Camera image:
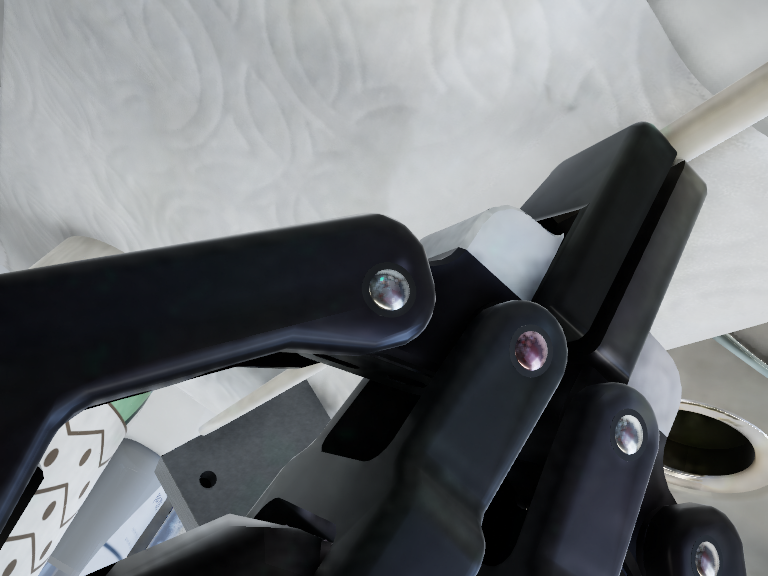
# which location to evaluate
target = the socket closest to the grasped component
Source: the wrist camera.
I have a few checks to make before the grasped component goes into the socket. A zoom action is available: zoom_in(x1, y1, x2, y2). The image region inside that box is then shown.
zoom_in(120, 330, 290, 500)
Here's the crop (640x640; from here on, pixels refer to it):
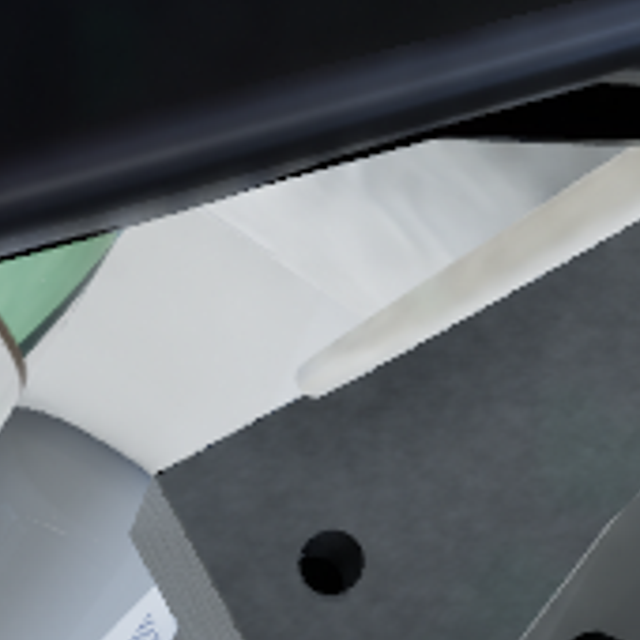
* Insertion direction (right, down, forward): [-0.37, 0.44, 0.82]
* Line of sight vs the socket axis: 13°
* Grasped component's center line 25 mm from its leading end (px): (424, 310)
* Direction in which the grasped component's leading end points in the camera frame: [-0.58, 0.39, 0.71]

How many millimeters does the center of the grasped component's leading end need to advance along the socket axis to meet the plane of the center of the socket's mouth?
Can't tell exactly when looking along the axis: about 0 to 12 mm. A look from the side would settle it.
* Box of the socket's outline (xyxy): [298, 529, 364, 595]

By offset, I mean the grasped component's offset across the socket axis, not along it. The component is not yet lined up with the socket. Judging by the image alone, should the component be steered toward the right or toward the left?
Toward the right
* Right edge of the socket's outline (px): (364, 564)
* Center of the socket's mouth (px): (331, 562)

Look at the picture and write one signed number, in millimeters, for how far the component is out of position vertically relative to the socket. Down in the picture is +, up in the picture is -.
-15 mm

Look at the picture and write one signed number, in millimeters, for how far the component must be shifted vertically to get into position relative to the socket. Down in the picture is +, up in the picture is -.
+15 mm
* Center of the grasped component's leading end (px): (311, 379)
